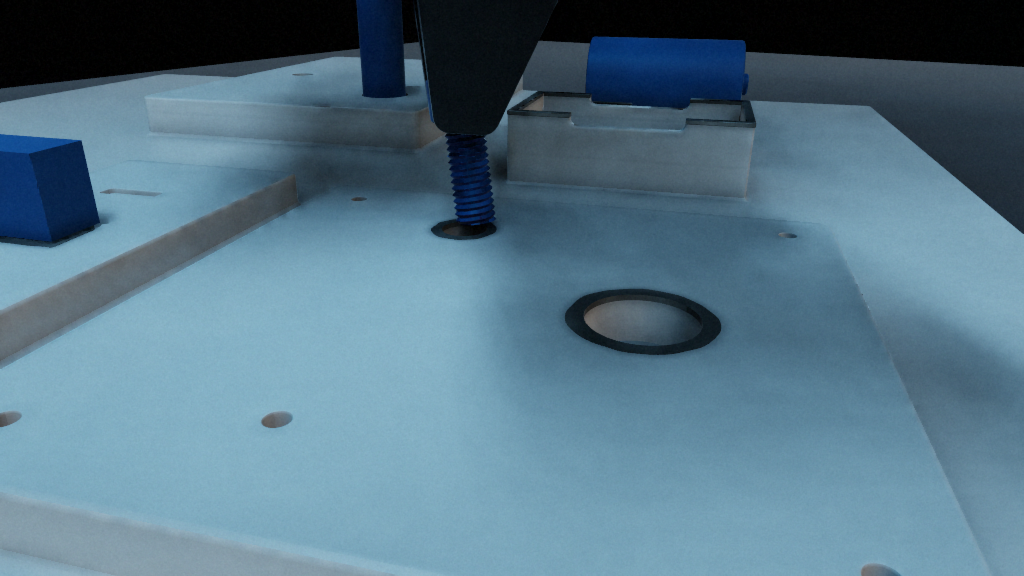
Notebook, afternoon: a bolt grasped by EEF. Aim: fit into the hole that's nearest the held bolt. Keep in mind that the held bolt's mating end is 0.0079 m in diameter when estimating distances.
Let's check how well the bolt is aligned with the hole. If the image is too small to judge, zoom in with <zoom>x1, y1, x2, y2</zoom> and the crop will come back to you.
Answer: <zoom>380, 110, 540, 270</zoom>
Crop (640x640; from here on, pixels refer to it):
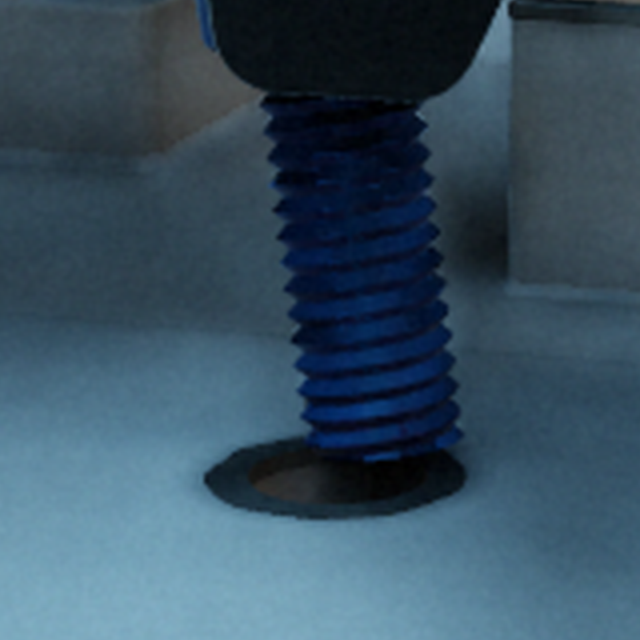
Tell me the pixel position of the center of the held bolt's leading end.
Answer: (385,444)
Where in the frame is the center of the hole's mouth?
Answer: (337,475)
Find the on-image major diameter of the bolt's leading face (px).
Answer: 160 px
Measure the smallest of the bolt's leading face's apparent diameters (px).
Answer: 33 px
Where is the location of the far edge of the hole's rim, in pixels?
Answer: (337,446)
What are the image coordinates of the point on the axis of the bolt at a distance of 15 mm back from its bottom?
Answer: (346,139)
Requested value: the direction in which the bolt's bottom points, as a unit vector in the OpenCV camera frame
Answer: [0.11, 0.95, 0.30]
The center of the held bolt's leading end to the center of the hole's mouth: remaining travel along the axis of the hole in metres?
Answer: 0.0008 m
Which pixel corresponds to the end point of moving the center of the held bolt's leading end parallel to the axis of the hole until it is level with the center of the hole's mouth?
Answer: (385,460)
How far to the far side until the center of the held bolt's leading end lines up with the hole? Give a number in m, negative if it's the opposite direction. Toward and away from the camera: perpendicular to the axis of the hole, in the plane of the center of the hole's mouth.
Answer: -0.0023
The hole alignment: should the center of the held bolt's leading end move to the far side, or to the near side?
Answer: near side
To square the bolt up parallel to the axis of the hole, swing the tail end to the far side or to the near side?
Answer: near side
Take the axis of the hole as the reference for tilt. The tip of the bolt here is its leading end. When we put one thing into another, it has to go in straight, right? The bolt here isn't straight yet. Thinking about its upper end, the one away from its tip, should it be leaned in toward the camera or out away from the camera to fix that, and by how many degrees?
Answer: In toward the camera, 6.0 degrees.
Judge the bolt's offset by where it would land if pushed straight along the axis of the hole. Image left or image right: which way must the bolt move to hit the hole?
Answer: Image left
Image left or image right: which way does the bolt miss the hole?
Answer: Image right
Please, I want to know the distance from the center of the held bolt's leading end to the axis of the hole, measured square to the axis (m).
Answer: 0.0033 m
